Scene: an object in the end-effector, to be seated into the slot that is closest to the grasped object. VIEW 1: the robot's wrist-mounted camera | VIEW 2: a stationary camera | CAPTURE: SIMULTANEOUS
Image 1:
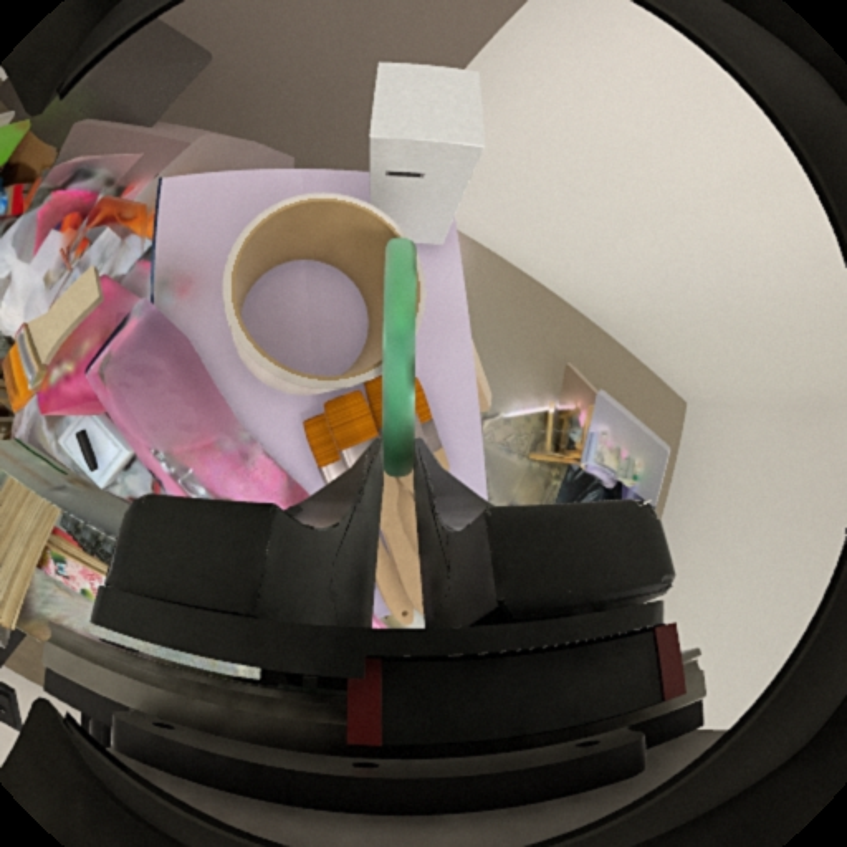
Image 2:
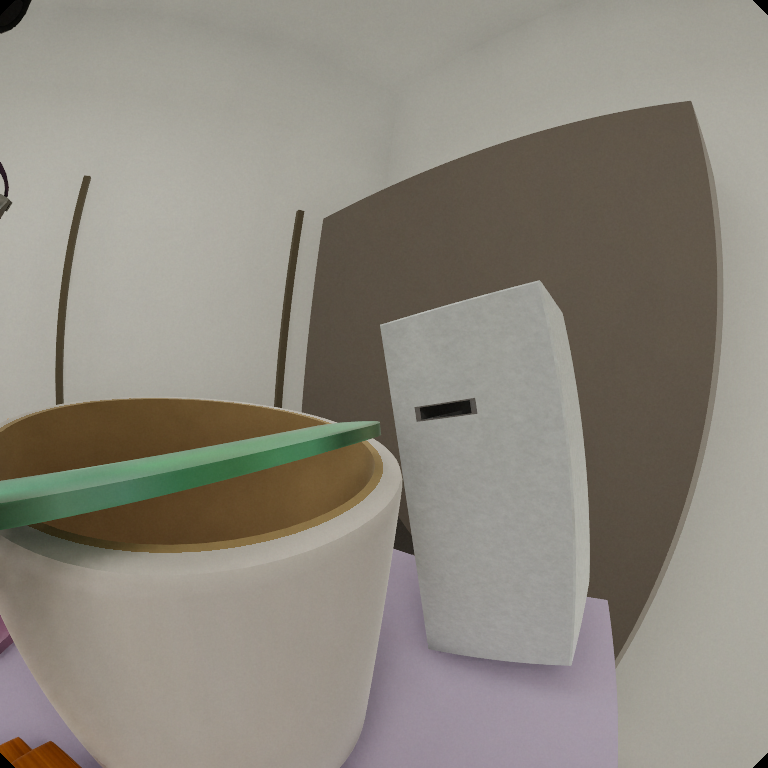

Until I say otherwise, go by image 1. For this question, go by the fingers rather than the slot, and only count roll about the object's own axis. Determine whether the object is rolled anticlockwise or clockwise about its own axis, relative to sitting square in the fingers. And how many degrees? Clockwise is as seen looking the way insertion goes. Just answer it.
Clockwise, 9°
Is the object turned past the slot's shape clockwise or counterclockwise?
clockwise
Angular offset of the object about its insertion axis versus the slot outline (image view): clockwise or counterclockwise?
clockwise
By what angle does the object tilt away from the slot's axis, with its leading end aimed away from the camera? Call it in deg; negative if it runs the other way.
-2
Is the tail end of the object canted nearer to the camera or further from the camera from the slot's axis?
Further
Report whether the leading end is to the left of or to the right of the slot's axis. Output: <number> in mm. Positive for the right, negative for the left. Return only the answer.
-0.4
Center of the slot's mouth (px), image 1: (404, 174)
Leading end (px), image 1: (401, 238)
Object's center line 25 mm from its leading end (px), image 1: (399, 293)
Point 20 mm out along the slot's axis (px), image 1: (403, 210)
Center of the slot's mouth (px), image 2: (444, 410)
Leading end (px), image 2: (362, 426)
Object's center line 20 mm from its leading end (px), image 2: (275, 447)
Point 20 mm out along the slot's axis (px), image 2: (405, 418)
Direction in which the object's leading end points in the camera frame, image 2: [0.54, -0.05, 0.84]
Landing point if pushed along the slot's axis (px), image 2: (443, 410)
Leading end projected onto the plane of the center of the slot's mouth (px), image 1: (403, 174)
